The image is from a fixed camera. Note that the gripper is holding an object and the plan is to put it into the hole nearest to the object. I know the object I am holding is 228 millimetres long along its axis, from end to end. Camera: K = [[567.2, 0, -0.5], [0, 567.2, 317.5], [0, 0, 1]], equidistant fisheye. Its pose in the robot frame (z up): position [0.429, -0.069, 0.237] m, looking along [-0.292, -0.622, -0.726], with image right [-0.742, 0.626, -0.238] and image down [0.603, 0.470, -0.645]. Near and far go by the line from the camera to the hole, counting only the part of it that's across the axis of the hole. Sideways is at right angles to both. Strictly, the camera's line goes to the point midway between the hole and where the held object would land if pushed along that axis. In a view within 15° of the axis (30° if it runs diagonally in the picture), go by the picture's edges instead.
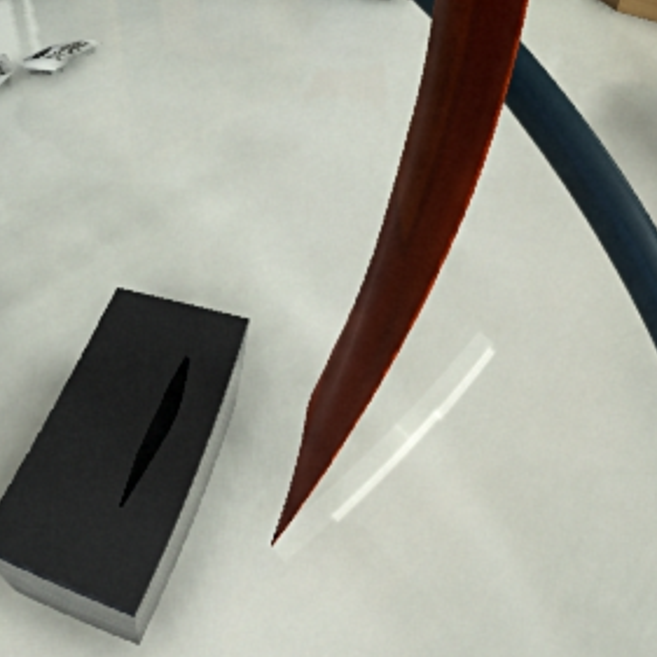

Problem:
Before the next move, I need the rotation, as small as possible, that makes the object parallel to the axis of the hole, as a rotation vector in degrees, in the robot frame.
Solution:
[2, 9, 0]

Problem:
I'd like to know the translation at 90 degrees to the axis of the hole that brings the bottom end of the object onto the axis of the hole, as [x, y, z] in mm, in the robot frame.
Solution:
[6.2, -19.6, 0.0]

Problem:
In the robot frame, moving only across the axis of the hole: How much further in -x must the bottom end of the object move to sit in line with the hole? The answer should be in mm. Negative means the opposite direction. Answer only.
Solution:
-6

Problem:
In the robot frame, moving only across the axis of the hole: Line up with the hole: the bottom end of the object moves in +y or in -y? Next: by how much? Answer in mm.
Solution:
-y, 20 mm

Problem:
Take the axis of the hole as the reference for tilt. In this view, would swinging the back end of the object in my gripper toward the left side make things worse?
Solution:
No

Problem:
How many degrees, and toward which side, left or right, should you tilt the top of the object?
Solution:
6 degrees, left

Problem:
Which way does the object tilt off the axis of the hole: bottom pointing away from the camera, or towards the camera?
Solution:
towards
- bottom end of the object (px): (296, 464)
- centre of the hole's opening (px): (160, 427)
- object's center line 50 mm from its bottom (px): (446, 111)
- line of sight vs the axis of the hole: 29°
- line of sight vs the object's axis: 36°
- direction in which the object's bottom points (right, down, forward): [0.10, 0.71, 0.70]
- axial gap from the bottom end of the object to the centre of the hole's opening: 3 mm
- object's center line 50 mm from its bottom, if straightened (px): (402, 133)
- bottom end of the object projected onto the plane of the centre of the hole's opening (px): (292, 473)
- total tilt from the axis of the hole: 9°
